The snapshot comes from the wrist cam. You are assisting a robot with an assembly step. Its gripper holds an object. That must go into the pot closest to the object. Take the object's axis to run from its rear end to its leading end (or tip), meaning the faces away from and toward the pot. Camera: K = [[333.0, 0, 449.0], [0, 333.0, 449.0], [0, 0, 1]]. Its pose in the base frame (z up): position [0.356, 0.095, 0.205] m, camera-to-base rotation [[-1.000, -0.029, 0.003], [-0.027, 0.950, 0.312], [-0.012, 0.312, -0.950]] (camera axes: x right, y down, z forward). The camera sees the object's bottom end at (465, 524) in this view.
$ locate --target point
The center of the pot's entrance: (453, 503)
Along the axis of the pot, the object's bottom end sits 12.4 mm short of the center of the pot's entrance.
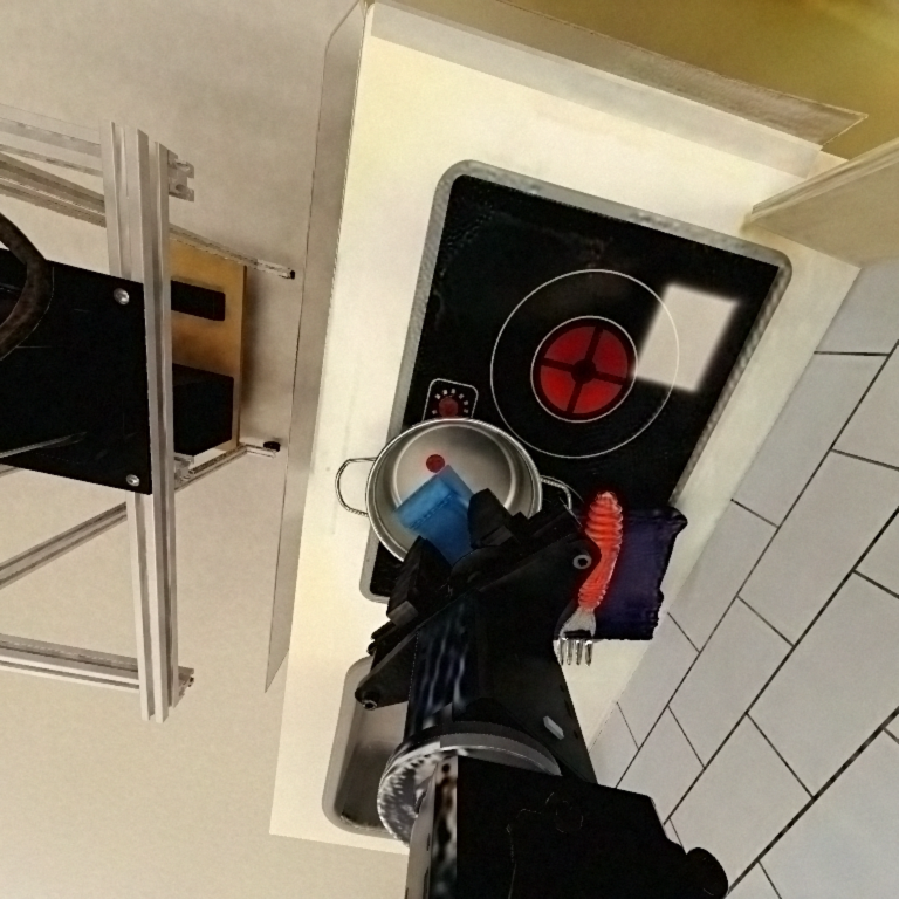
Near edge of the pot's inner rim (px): (450, 420)
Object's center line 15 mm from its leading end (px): (461, 535)
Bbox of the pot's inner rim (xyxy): [370, 421, 538, 573]
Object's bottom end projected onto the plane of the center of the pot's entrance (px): (464, 512)

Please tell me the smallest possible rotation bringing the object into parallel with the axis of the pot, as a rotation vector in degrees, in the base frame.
[-10, -9, 0]
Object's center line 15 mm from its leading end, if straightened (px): (466, 540)

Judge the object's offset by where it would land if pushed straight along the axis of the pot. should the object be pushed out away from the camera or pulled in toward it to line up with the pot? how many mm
pulled in toward the camera, 6.1 mm

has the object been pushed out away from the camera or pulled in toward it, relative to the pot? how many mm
pushed out away from the camera, 6.1 mm

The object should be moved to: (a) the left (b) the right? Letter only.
a

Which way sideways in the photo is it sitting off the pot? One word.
right

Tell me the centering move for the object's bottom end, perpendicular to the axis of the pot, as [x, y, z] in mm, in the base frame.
[6.4, -5.7, 0.0]

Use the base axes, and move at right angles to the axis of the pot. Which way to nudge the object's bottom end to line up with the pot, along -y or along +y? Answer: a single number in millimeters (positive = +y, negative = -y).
-5.7

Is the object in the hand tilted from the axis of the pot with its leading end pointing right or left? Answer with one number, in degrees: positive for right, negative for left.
8

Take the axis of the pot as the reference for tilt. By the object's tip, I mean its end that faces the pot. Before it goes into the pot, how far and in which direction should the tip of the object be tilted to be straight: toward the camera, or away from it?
11° toward the camera

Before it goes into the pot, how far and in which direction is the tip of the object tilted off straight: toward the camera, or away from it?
11° away from the camera
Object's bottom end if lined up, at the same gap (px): (453, 514)
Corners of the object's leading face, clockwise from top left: (408, 496), (448, 463), (524, 553), (482, 583)

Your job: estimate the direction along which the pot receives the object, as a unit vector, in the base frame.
[0.00, 0.00, -1.00]
